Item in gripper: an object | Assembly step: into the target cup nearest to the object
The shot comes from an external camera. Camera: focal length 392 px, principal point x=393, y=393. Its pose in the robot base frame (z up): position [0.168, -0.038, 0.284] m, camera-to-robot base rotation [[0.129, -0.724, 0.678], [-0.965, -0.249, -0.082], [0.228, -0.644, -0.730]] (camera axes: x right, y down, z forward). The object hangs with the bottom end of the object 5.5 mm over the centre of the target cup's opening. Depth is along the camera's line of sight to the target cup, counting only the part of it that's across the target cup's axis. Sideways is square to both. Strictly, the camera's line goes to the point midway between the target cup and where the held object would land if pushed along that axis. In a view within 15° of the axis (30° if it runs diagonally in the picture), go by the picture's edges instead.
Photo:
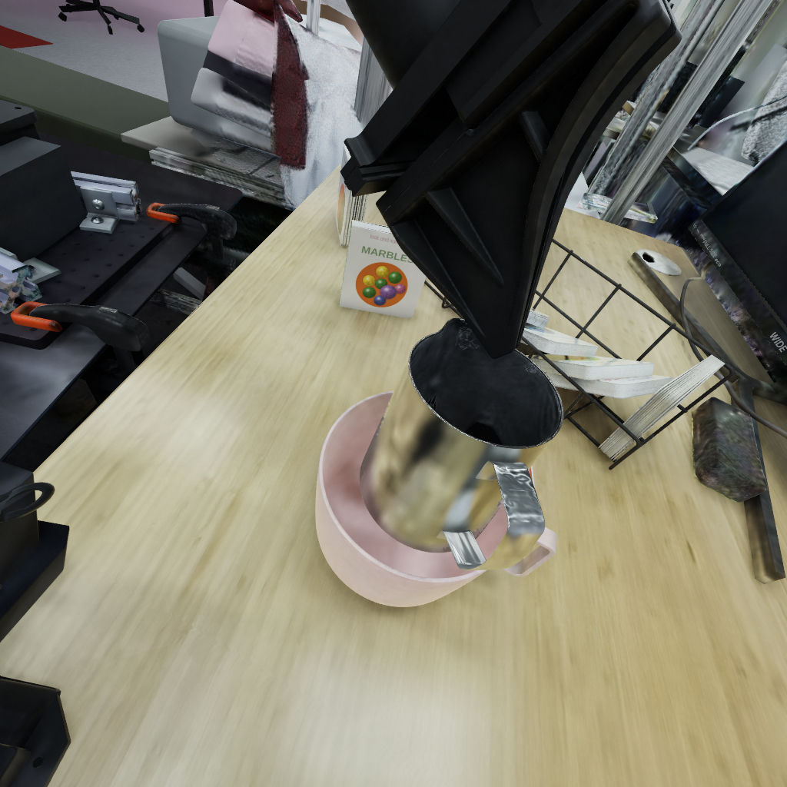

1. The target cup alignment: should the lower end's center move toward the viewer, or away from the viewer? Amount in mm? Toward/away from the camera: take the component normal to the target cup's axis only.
Away, 14.0 mm

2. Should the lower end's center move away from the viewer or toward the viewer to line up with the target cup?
Away

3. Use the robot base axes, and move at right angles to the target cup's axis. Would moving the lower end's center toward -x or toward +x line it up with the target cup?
+x

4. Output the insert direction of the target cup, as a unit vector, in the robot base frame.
[0.00, 0.00, -1.00]

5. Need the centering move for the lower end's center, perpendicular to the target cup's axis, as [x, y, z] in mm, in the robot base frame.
[14.8, -0.6, 0.0]

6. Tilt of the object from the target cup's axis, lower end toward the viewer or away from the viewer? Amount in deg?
Toward, 3°

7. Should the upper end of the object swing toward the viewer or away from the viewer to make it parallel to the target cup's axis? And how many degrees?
Toward, 3°

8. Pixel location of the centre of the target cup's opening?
x=425, y=469

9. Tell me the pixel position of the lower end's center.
x=425, y=486

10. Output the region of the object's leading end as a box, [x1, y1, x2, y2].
[359, 433, 488, 554]

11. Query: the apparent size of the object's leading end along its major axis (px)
137 px

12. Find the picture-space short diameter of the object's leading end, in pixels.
110 px

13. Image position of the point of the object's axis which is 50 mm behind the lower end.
x=457, y=432

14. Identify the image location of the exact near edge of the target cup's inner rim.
x=372, y=557

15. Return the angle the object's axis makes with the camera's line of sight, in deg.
36°

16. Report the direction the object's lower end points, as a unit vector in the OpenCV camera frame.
[-0.25, 0.68, 0.69]

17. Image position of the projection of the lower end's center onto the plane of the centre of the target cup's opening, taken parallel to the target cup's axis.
x=422, y=491

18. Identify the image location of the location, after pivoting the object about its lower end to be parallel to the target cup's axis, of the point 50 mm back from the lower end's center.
x=455, y=436
